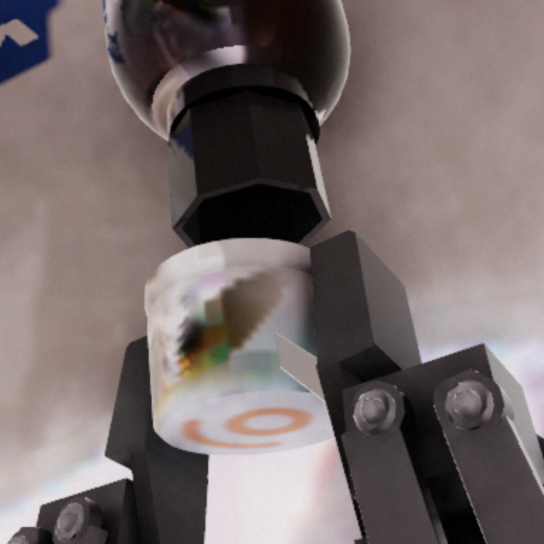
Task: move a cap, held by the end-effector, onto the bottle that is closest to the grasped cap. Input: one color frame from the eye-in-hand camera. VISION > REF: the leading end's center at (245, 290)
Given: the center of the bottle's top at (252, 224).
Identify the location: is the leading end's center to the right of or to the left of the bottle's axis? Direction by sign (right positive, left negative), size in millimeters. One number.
-2.6
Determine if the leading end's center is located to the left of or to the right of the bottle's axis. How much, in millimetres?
2.6 mm left
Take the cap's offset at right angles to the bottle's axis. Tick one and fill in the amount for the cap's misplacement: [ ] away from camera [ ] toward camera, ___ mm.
Away from camera, 2.0 mm
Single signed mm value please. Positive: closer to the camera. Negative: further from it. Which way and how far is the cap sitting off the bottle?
-2.0
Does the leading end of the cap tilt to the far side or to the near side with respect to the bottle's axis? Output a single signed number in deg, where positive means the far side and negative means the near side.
3
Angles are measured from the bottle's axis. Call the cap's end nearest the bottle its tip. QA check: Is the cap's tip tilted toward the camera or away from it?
The tip is tilted 3° away from the camera.
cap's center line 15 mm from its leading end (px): (253, 383)
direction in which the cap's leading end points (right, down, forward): [-0.09, -0.77, 0.63]
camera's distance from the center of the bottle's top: 11.5 cm
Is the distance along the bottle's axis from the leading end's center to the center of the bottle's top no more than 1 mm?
no
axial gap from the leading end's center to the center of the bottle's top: 10.5 mm
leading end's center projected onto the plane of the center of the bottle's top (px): (237, 232)
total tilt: 3°
